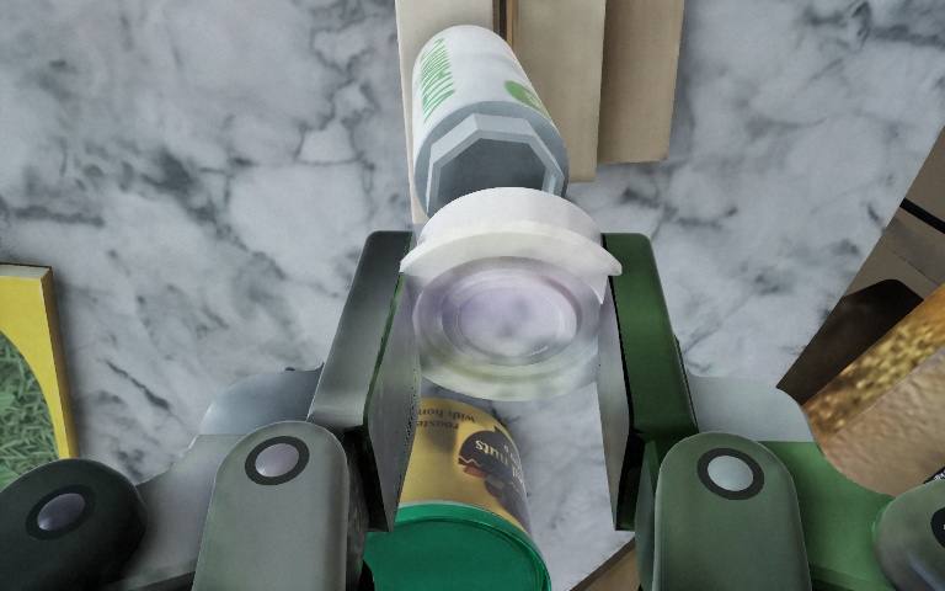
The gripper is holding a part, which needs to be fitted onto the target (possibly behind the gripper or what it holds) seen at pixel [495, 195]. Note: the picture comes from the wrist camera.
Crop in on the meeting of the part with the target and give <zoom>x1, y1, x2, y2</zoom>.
<zoom>300, 80, 670, 450</zoom>
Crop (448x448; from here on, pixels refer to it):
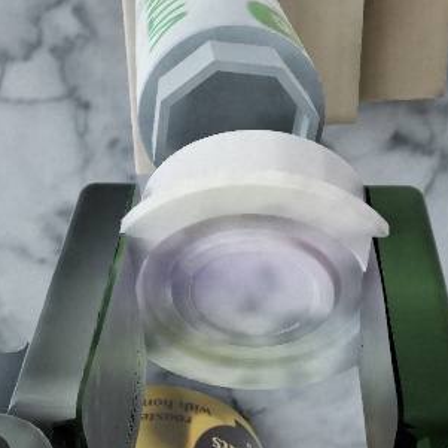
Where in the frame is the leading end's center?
(255, 220)
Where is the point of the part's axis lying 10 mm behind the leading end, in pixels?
(253, 280)
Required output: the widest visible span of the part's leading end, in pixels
233 px
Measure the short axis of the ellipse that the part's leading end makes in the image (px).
171 px
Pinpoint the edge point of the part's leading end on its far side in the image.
(280, 296)
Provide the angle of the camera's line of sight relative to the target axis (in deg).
23 deg
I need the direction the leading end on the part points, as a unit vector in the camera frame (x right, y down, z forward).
[0.06, -0.72, 0.69]
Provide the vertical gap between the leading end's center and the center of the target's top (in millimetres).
18.4 mm
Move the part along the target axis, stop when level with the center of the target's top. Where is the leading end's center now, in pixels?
(239, 160)
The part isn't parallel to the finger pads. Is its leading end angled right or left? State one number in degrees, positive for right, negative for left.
0
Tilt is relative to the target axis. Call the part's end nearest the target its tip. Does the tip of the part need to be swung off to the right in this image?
No.
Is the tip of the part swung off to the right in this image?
Yes.
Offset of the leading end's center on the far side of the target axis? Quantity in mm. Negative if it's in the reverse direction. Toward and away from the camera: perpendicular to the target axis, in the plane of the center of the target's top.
+3.1
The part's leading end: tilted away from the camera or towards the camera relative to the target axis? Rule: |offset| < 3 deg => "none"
Towards
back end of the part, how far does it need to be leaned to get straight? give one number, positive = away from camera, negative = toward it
-14°
